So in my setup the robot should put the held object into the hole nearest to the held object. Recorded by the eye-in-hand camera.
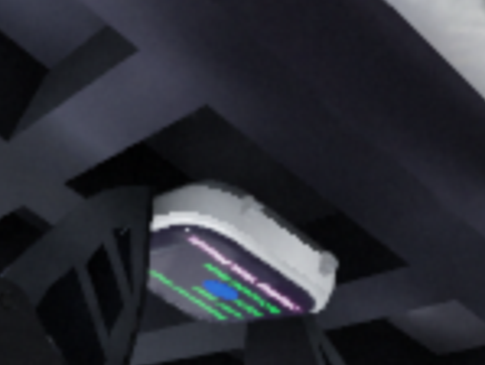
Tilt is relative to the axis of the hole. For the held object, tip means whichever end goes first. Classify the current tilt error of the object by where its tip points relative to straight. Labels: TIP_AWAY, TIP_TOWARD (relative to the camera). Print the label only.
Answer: TIP_TOWARD

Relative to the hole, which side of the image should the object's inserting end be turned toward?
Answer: Left

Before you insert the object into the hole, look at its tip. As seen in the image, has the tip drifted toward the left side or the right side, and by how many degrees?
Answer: The right side, 2 degrees

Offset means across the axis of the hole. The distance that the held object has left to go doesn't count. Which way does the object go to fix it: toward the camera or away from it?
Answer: Away from the camera, 3 mm.

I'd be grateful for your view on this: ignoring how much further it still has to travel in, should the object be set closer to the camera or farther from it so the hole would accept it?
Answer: farther

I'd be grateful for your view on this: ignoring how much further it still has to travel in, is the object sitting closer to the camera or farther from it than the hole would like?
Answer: closer
